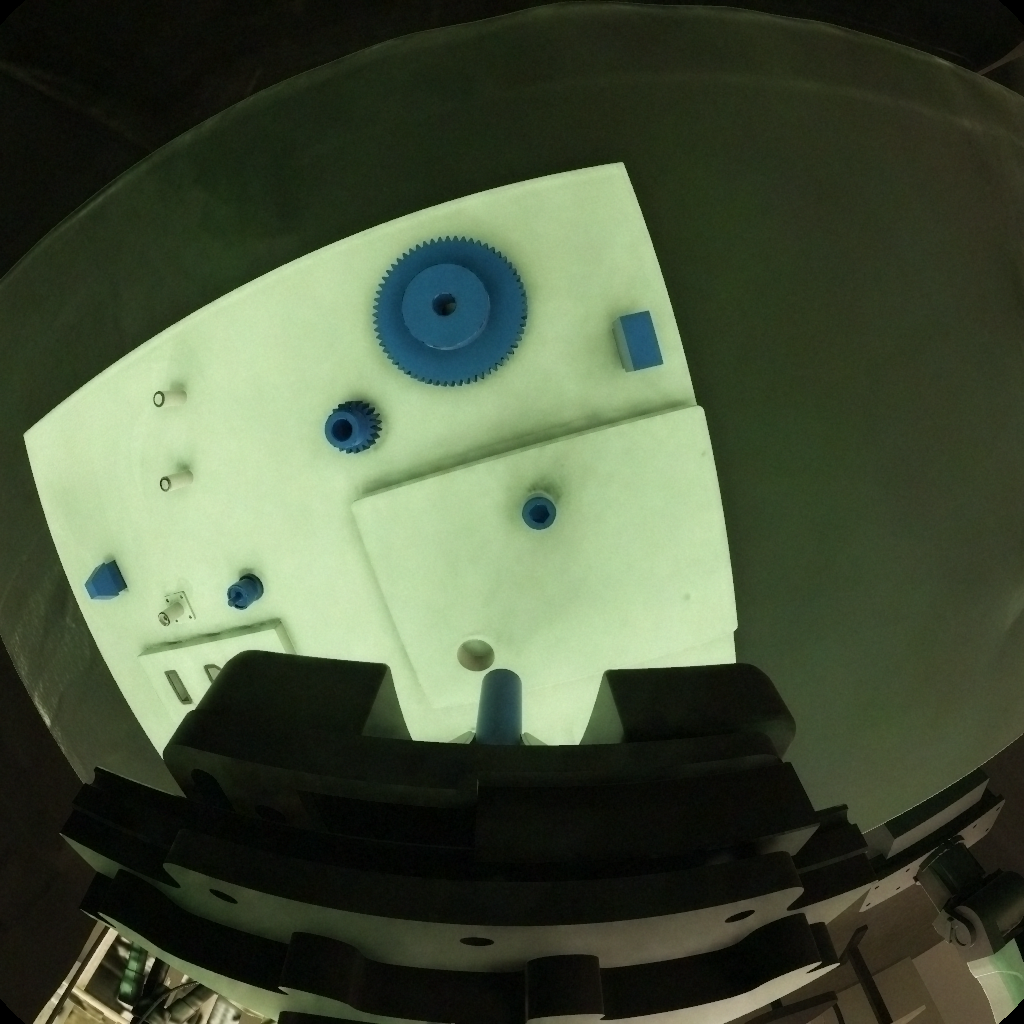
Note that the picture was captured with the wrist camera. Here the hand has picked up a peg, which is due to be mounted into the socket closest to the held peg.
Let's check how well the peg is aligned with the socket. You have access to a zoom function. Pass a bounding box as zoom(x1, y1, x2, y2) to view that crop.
zoom(410, 620, 610, 820)
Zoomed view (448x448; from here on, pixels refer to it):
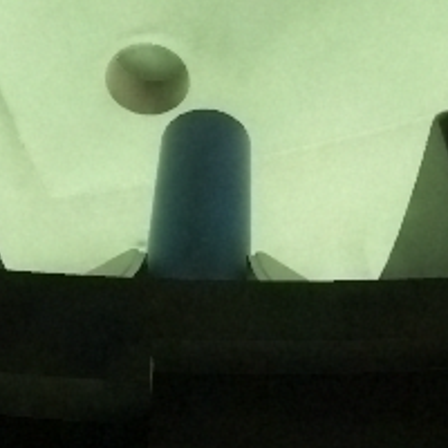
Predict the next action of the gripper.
Move the peg 12.3 mm to the left and 4.0 mm further from the camera. Then push it straight in.
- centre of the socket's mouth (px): (147, 80)
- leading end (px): (205, 145)
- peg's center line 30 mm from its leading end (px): (199, 249)
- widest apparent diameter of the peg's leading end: 91 px
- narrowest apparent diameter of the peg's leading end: 74 px
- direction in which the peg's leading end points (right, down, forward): [0.02, -0.22, 0.97]
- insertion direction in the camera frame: [0.02, -0.24, 0.97]
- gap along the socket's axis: 26.6 mm
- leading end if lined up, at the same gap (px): (134, 155)
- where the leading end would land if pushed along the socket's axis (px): (210, 70)
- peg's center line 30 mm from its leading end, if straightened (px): (198, 252)
